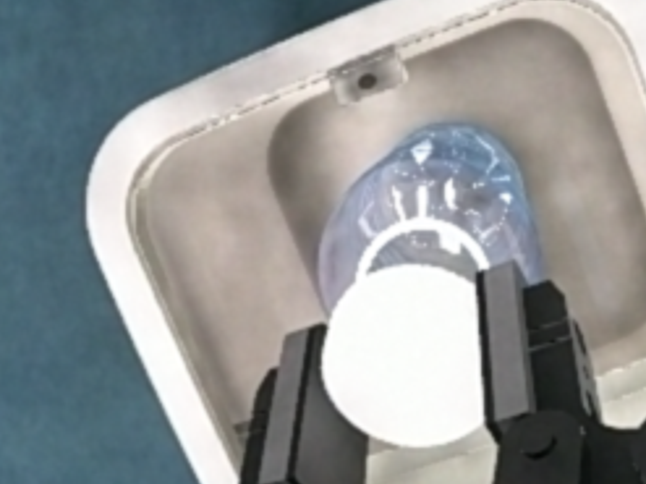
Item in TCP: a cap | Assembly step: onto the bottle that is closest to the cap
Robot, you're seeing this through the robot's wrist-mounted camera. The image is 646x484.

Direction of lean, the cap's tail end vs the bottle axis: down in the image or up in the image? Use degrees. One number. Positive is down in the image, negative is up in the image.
+16
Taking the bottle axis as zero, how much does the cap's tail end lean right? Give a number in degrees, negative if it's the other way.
-2
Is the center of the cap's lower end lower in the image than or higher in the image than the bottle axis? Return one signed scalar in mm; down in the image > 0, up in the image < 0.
+0.7
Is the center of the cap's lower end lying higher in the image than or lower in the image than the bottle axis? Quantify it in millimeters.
lower, 0.7 mm
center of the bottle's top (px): [424, 287]
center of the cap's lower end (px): [417, 342]
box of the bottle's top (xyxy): [354, 218, 493, 354]
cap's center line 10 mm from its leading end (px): [411, 374]
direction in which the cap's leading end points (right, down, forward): [0.05, -0.45, 0.89]
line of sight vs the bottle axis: 14°
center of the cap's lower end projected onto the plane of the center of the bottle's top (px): [432, 290]
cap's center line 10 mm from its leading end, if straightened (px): [412, 359]
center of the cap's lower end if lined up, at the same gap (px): [407, 338]
